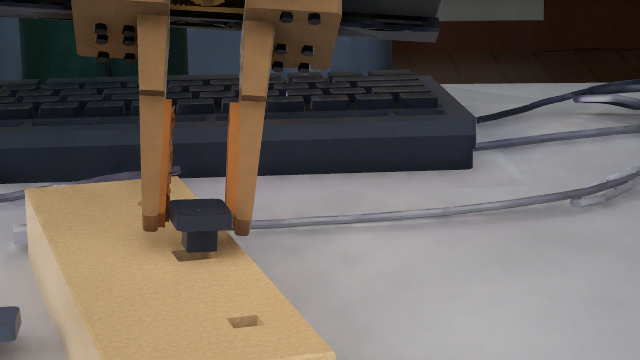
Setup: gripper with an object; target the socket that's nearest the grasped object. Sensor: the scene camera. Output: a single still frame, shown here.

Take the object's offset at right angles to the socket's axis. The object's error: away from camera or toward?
Toward the camera.
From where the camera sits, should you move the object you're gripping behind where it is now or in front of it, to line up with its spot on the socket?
Behind
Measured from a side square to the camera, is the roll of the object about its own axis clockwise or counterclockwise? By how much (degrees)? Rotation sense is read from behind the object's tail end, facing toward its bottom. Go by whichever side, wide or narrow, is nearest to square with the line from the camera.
counterclockwise, 12°
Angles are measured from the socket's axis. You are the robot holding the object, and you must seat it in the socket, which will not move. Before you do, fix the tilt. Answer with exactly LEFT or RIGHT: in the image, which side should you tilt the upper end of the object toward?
LEFT
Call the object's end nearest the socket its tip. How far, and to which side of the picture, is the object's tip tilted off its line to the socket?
4° to the left
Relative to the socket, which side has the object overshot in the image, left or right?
Right
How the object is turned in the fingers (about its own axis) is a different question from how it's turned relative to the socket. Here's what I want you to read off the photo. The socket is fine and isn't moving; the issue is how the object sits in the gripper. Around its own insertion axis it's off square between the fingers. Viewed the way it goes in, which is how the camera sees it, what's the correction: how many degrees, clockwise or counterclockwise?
12 degrees clockwise
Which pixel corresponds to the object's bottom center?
[199, 247]
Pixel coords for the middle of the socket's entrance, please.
[194, 254]
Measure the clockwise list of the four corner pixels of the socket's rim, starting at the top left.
[170, 251], [208, 247], [217, 258], [178, 262]
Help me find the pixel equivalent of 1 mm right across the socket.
3.6
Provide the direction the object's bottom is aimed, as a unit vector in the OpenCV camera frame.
[-0.05, 0.96, 0.27]
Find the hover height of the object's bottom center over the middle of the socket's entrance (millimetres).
3 mm
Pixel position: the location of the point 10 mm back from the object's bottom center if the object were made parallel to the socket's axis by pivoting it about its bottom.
[198, 212]
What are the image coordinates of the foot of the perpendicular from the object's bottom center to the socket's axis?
[193, 245]
